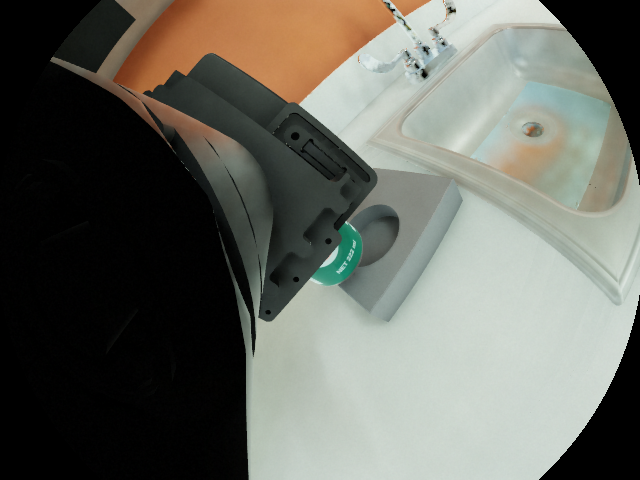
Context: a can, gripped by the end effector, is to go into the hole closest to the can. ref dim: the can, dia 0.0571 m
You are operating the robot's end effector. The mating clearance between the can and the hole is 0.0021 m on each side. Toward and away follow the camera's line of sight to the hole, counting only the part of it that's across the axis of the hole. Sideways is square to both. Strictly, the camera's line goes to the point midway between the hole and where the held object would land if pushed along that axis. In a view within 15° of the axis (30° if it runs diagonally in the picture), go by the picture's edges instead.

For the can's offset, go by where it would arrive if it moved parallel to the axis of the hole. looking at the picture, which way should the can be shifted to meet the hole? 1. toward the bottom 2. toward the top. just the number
2
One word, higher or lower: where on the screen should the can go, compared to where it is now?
higher
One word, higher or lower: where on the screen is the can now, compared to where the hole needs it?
lower
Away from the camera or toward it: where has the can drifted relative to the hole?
Away from it
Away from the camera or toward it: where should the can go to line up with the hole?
Toward it
